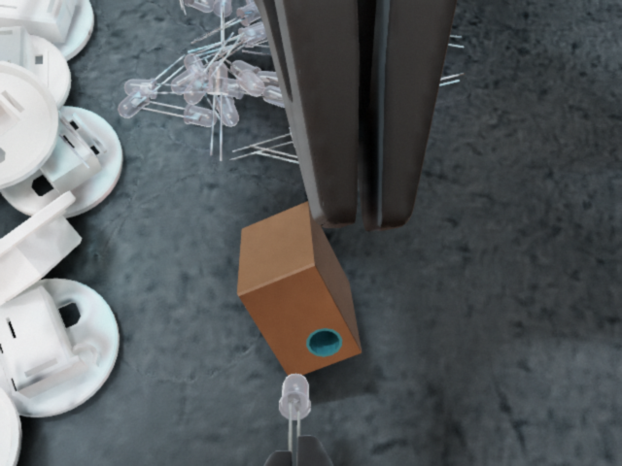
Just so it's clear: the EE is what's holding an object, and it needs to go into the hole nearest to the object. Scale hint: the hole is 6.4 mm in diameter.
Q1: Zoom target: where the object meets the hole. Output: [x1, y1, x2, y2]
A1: [170, 226, 410, 466]
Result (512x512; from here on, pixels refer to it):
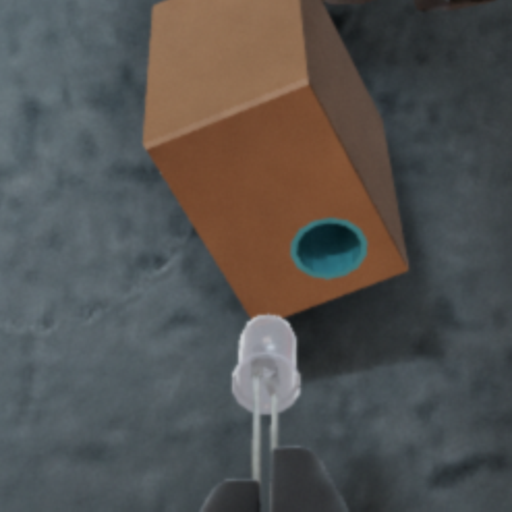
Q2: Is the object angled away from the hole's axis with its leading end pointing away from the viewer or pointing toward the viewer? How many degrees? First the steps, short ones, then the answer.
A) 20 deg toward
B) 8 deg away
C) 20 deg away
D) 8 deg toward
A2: Leading end at (268, 327)
20 mm back along its center line: (261, 480)
If it were straight, that would be at (277, 507)
The difference has a component of 25.8 px toward the viewer
At about 9.24 px/mm, that's 25.8 / 9.24 = 2.8 mm
Its rear end leans asin(2.8 / 20) = 8° that way, so its leading end points away from the viewer
Answer: B
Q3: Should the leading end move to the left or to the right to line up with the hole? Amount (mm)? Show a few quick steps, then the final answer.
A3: Leading end at (268, 327), hole at (329, 248)
Gap along the axis ≈ 14.5 mm
Pushed straight in, it lands at (263, 224)
Its miss has a component of 63.2 px to the left
Scale that way ≈ 10.25 px/mm
Offset = 63.2 / 10.25 = 6.2 mm
Answer: Right, 6.2 mm
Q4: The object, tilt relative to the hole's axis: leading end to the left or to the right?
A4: Right
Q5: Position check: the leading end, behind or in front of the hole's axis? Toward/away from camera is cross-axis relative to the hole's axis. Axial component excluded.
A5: In front
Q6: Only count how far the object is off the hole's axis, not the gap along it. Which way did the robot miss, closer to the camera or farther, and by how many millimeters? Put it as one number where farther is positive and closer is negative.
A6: -3.7 mm
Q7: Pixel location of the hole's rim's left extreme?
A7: (296, 251)
